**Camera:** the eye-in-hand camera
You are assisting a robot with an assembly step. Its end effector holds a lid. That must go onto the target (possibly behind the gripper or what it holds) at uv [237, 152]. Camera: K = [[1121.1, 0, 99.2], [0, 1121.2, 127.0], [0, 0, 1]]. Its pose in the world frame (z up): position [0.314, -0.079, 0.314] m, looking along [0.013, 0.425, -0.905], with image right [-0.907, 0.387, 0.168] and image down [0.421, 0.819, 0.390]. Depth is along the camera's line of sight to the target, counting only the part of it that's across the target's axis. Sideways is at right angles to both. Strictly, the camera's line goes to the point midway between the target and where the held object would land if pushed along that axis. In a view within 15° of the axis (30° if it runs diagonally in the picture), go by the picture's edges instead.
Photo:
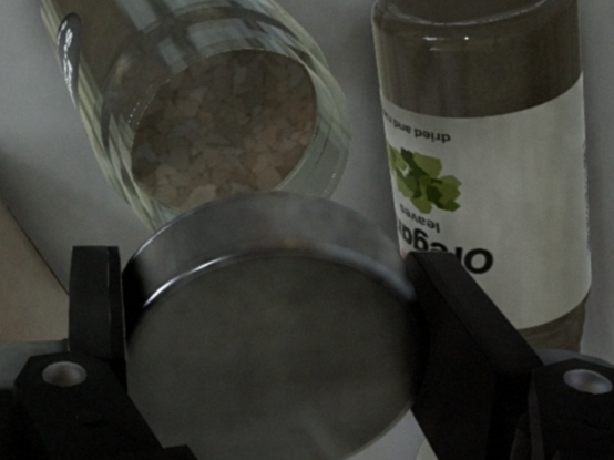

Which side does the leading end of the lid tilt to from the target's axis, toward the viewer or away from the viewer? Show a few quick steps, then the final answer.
Leading end at (260, 311)
10 mm back along its center line: (269, 358)
If it were straight, that would be at (281, 350)
The difference has a component of 2.5 px away from the viewer
At about 5.65 px/mm, that's 2.5 / 5.65 = 0.4 mm
Its tail end leans asin(0.4 / 10) = 2° that way, so its leading end points toward the viewer
Final answer: toward
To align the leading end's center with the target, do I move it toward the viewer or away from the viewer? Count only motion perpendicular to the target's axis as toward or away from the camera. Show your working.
Leading end at (260, 311), target at (237, 152)
Gap along the axis ≈ 22.1 mm
Pushed straight on, it lands at (220, 240)
Its miss has a component of 67.1 px away from the viewer
Scale that way ≈ 5.22 px/mm
Offset = 67.1 / 5.22 = 12.9 mm
Final answer: toward
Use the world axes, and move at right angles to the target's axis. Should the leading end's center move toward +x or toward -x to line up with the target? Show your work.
Move to the right ≈ 10.0 mm, along [-0.99, -0.13, 0.00]
Move away from the viewer ≈ -12.8 mm, along [-0.13, 0.99, 0.00]
x: 10.0 × -0.99 + -12.8 × -0.13 = -8.2 mm
Final answer: -x
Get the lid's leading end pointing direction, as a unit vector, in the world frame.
[-0.19, -0.07, -0.98]
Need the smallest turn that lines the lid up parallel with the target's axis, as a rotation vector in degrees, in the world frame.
[4, -11, 0]
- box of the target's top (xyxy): [119, 38, 351, 256]
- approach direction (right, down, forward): [-0.17, -0.39, 0.91]
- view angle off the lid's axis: 42°
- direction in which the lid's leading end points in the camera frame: [-0.02, -0.52, 0.85]
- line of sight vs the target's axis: 30°
